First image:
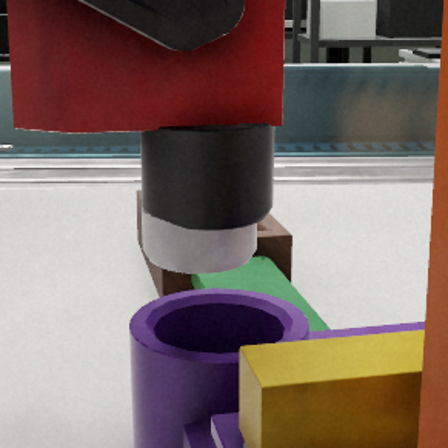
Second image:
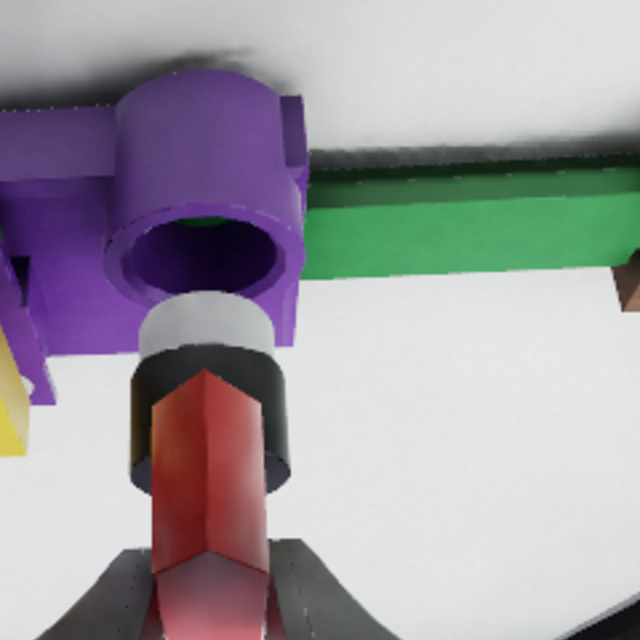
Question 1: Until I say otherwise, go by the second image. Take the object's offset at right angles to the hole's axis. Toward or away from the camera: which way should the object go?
Away from the camera
